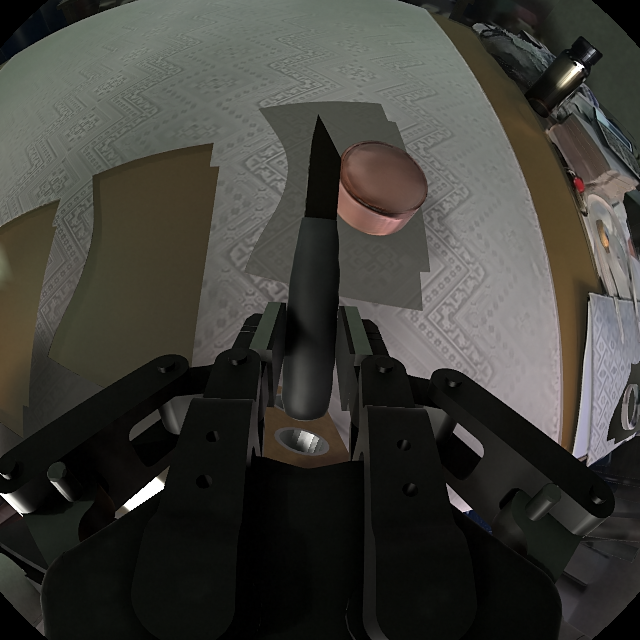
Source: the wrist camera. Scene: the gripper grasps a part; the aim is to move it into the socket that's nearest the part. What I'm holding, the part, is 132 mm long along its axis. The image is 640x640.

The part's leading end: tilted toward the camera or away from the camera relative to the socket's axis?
away
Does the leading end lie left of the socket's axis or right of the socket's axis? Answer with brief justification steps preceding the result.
Leading end at [304, 417], socket at [302, 440]
Gap along the axis ≈ 14.5 mm
Pushed straight in, it lands at [295, 441]
Its miss has a component of 6.1 px left
Scale that way ≈ 2.08 px/mm
Offset = 6.1 / 2.08 = 2.9 mm
=> left
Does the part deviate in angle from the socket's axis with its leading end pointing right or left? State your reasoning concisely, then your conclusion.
Leading end at [304, 417]
50 mm back along its center line: [314, 309]
If it were straight, that would be at [341, 314]
The difference has a component of 26.9 px left
At about 2.47 px/mm, that's 26.9 / 2.47 = 10.9 mm
Its rear end leans asin(10.9 / 50) = 13° that way, so its leading end points right
=> right
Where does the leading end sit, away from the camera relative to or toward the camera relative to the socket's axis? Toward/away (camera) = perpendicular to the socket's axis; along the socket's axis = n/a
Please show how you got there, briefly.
Leading end at [304, 417], socket at [302, 440]
Gap along the axis ≈ 14.5 mm
Pushed straight in, it lands at [295, 441]
Its miss has a component of 3.0 px toward the camera
Scale that way ≈ 1.15 px/mm
Offset = 3.0 / 1.15 = 2.6 mm
=> toward
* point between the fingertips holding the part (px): [311, 334]
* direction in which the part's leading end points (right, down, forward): [-0.10, 0.97, 0.21]
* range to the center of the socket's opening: 14.4 cm
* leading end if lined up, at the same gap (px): [311, 417]
